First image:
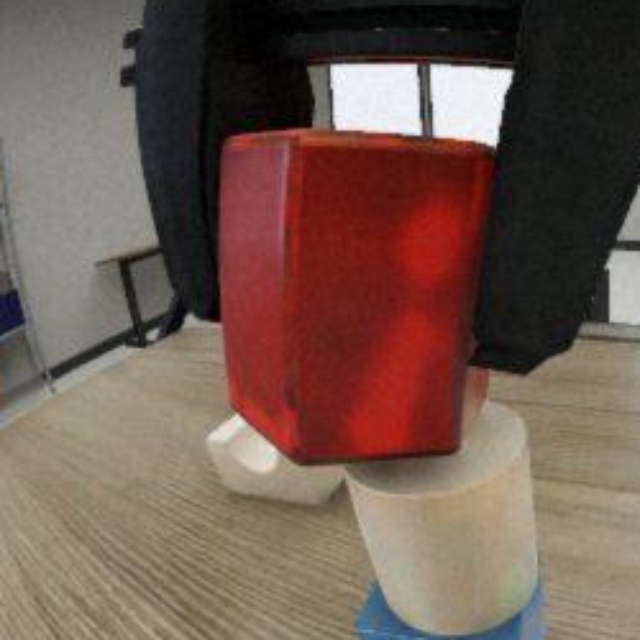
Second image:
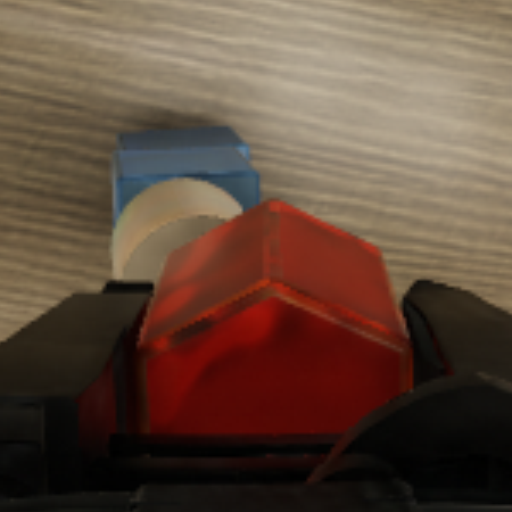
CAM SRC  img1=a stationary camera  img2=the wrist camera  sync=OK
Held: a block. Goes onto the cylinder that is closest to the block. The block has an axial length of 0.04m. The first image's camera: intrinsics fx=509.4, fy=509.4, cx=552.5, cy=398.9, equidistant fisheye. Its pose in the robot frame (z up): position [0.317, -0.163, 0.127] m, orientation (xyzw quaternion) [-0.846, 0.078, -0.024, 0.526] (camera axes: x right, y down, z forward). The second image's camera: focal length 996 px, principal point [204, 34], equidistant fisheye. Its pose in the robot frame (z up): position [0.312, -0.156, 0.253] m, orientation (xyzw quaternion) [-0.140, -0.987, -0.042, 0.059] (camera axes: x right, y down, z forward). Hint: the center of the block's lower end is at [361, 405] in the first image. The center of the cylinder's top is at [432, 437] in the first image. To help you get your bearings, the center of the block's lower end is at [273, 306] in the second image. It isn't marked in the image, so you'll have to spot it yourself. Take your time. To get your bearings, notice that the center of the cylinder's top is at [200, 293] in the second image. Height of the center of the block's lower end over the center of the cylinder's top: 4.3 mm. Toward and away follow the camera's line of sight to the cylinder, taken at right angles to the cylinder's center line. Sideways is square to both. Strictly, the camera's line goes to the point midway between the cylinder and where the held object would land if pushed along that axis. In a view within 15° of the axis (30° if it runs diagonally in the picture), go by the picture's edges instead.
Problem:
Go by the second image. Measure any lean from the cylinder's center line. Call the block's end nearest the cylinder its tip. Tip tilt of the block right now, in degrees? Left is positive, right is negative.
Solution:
-11°
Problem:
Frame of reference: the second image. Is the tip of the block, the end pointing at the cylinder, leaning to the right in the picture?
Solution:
Yes
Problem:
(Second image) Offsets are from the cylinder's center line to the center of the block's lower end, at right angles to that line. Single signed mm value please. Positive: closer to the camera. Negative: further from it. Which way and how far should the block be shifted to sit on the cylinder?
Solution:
6.4
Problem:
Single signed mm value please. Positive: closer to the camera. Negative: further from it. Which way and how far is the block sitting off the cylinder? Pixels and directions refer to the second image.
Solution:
-6.4
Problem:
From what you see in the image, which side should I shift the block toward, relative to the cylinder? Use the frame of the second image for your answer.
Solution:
The left
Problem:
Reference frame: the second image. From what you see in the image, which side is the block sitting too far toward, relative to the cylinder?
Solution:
The right
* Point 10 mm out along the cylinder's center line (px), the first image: [422, 376]
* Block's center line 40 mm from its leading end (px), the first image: [375, 139]
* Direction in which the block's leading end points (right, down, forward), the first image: [-0.16, 0.90, 0.41]
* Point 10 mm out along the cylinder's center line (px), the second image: [208, 313]
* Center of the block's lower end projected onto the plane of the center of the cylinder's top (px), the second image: [268, 298]
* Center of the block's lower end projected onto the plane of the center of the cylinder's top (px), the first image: [366, 429]
